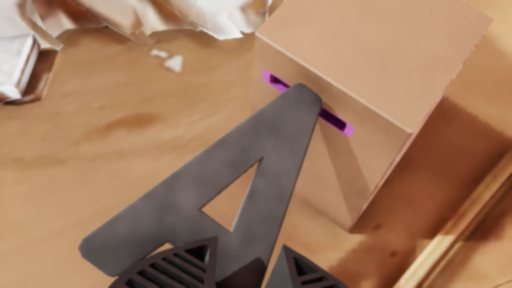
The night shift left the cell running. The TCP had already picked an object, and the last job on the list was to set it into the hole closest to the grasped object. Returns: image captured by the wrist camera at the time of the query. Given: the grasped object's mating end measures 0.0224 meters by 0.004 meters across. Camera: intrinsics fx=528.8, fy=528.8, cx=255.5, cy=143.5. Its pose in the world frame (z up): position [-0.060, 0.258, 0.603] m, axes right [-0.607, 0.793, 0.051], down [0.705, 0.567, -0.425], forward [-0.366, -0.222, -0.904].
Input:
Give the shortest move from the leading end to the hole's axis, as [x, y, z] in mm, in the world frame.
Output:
[0.0, -0.9, -9.0]

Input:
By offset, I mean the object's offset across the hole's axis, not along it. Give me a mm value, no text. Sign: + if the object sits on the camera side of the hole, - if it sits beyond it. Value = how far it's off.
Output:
9

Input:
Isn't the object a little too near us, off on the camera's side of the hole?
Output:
Yes

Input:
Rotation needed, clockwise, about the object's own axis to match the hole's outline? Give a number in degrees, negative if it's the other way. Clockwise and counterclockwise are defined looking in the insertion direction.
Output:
-16

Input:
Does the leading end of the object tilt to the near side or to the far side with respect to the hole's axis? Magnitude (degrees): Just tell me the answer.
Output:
near side, 4°

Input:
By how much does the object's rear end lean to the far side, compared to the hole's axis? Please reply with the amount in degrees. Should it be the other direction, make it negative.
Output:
4

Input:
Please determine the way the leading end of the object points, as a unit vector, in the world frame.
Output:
[-1.00, -0.05, 0.07]

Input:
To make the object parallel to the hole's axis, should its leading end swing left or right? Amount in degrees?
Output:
right, 4°

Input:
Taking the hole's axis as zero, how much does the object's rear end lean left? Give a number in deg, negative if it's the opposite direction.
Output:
-4

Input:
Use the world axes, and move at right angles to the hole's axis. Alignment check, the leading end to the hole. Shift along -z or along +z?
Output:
-z

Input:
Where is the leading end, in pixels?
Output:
(309, 92)

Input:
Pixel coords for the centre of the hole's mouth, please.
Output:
(306, 102)

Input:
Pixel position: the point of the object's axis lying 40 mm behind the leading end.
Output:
(207, 232)

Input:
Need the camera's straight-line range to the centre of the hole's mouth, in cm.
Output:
13.3 cm

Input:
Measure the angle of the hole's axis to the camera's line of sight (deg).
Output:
62°

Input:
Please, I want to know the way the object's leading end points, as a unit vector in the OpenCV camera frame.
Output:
[0.57, -0.76, 0.31]

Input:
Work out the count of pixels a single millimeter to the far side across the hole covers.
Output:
1.9

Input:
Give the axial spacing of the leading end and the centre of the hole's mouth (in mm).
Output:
2 mm

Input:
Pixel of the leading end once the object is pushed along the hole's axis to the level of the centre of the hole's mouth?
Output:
(315, 85)
